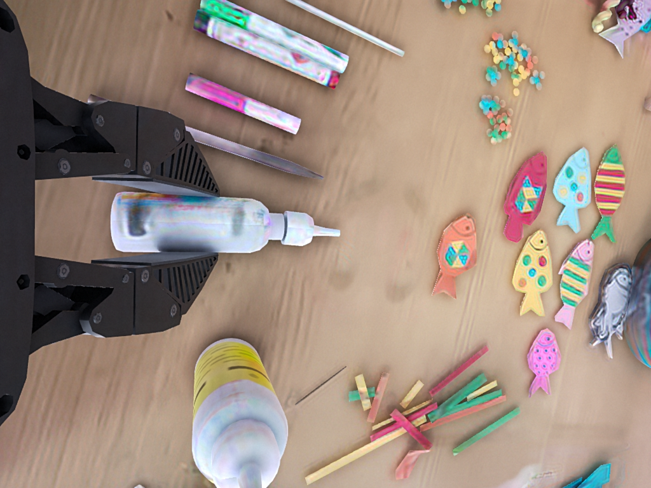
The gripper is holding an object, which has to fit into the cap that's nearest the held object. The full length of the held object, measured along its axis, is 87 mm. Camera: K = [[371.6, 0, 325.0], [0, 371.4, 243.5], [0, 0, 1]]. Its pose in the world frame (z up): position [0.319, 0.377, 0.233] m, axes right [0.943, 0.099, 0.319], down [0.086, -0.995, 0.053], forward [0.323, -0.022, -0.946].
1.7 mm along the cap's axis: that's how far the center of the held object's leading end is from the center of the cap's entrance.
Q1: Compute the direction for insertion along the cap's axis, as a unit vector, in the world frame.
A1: [1.00, 0.00, 0.00]

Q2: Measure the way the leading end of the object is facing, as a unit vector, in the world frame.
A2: [1.00, 0.07, -0.02]

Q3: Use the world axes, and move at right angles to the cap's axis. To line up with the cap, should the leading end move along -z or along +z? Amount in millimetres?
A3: Unclear from this view: somewhere between 9.0 mm -z and 3.0 mm +z. I'd look again from closer, or from another side.

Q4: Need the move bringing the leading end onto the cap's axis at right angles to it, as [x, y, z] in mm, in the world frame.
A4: [0.0, -0.3, 0.1]

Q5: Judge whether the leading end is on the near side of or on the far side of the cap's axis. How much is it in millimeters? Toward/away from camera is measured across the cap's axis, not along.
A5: Hard to tell from this view: probably between 4.0 mm to the near side and 8.0 mm to the far side. I'd look again from closer, or from another side.

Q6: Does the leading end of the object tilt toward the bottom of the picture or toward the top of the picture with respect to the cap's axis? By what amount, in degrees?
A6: 4° up

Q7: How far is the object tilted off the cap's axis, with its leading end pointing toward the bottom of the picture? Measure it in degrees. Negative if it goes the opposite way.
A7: -4

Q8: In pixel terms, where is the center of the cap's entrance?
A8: (284, 227)

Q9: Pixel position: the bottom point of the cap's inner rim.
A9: (282, 241)

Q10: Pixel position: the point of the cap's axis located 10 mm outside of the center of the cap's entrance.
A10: (267, 225)

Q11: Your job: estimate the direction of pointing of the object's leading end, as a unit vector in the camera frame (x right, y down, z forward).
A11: [0.94, 0.01, 0.34]

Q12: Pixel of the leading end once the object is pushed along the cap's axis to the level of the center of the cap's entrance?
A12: (284, 227)
